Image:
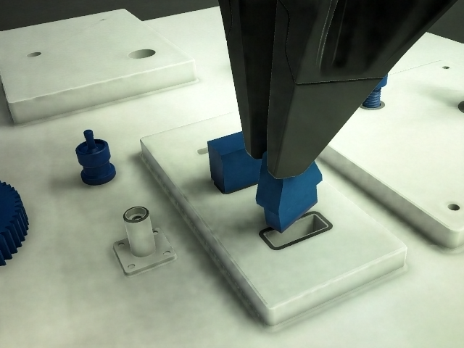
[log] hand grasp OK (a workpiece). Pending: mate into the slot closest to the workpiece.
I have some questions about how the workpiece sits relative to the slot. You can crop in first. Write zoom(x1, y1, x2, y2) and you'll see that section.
zoom(230, 130, 360, 260)
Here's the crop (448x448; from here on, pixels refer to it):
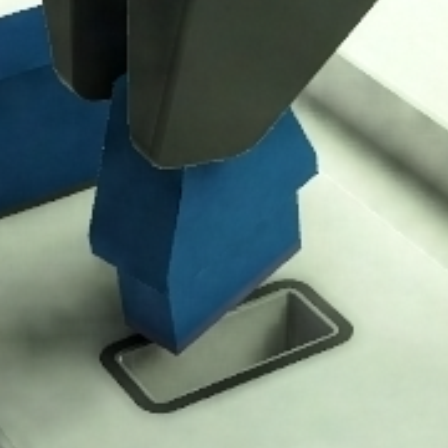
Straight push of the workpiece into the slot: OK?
Not yet. Tilt the workpiece's top 4.5° right and 6.6° farther from the camera, pivoting on its leading end. Twist it 16.3° clockwise, as seen from its top. Shift the workpiece 1.1 mm right and 4.9 mm closer to the camera. Then push it straight in.
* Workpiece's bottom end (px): (214, 286)
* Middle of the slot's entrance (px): (226, 343)
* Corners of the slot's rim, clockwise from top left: (117, 355), (290, 289), (336, 330), (158, 401)
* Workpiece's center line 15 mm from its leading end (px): (200, 167)
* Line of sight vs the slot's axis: 50.8°
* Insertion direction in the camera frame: [0.07, 0.84, 0.54]
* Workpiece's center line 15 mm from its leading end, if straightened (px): (213, 155)
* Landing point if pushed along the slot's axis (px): (214, 310)
